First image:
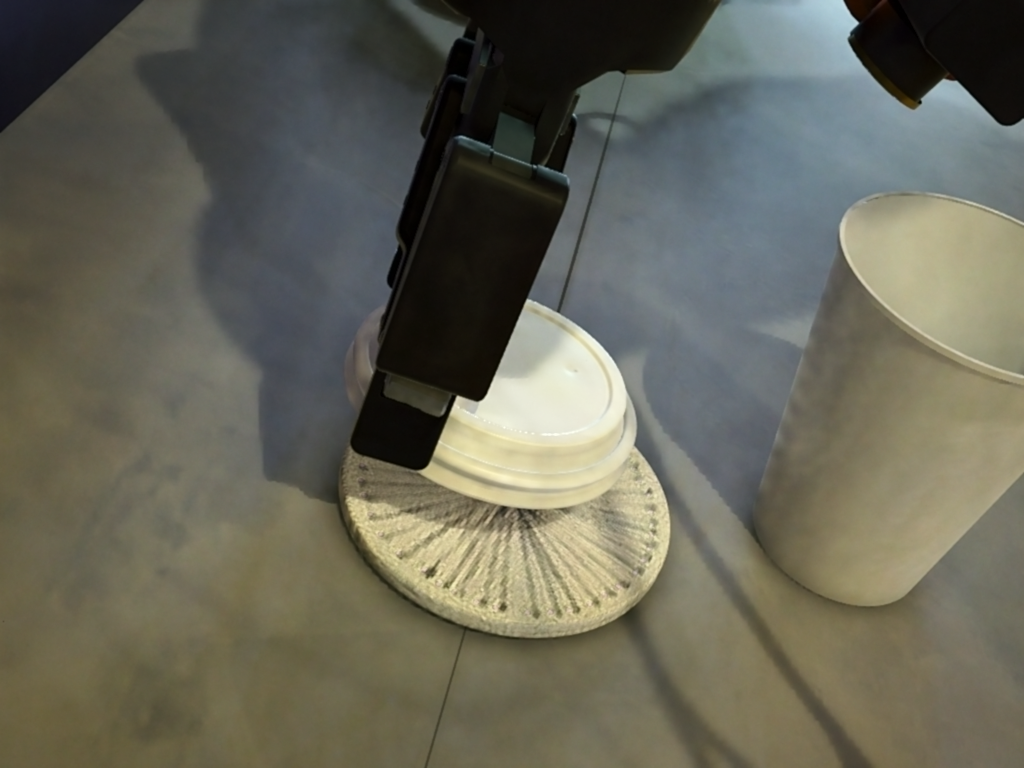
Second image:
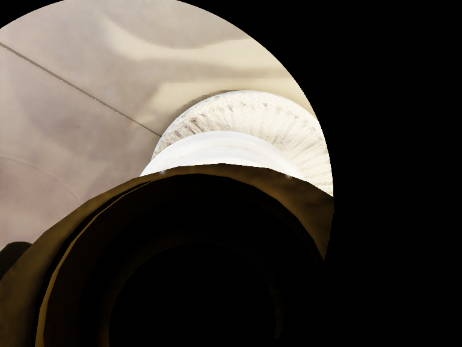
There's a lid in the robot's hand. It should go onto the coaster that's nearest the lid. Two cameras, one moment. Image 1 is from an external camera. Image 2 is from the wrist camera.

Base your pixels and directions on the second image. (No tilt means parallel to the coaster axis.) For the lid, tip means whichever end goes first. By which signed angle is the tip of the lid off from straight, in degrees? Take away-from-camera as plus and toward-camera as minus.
+7°
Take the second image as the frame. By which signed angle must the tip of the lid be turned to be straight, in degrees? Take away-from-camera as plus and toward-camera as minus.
-7°
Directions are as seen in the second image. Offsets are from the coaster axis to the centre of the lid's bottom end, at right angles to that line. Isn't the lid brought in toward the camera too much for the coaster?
No
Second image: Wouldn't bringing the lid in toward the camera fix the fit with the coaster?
Yes
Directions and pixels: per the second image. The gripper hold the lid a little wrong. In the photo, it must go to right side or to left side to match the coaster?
Right side
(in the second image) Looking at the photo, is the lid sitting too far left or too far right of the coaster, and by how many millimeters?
Too far left, 16 mm
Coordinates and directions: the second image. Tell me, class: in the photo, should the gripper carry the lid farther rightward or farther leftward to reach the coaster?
It should carry it farther rightward.
